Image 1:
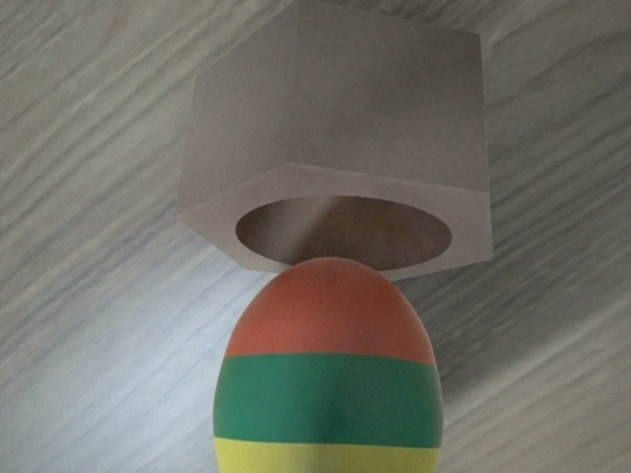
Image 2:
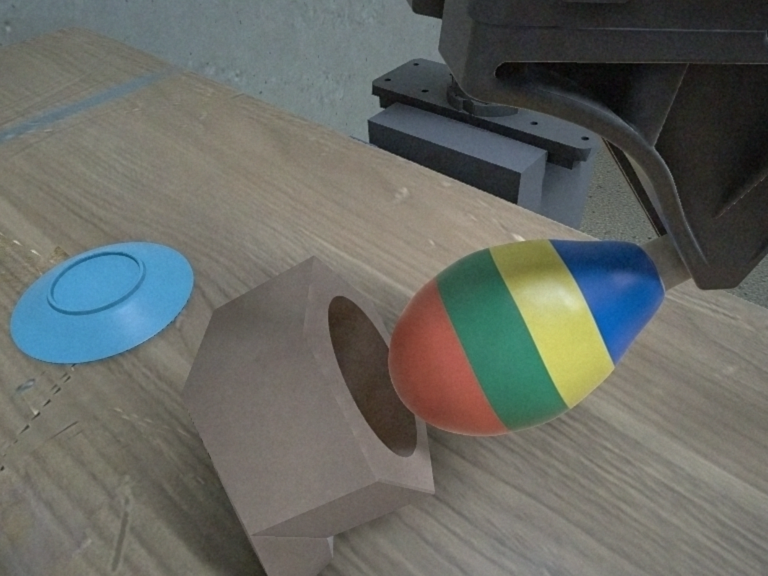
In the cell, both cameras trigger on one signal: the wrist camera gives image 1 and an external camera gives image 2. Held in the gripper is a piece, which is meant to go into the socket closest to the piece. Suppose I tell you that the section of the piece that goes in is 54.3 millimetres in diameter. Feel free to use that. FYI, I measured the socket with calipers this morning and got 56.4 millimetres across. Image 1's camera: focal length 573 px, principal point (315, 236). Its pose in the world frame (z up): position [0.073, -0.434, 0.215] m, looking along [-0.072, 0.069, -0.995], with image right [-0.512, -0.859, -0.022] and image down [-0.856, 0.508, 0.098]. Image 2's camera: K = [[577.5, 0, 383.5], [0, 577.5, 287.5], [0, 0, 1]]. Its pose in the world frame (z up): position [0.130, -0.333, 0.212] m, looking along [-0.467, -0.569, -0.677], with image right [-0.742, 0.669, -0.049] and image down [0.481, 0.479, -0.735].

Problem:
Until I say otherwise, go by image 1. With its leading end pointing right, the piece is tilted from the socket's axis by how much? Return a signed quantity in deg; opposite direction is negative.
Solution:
-1
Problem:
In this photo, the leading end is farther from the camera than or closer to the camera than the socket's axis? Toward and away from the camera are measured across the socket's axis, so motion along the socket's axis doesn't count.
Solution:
Farther
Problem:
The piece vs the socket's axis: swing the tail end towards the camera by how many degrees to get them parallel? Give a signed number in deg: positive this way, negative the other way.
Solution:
1
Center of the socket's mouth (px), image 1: (342, 240)
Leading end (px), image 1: (332, 260)
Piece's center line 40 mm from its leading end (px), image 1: (328, 412)
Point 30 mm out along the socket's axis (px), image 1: (337, 354)
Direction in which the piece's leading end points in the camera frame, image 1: [0.04, -0.94, 0.34]
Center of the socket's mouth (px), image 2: (375, 373)
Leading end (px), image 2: (396, 387)
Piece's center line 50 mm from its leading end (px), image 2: (536, 321)
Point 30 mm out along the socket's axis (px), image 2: (457, 334)
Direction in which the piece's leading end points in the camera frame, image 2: [-0.87, 0.45, 0.22]
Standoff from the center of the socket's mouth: 3.0 mm
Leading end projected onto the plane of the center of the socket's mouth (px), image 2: (388, 391)
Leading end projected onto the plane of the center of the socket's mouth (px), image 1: (333, 250)
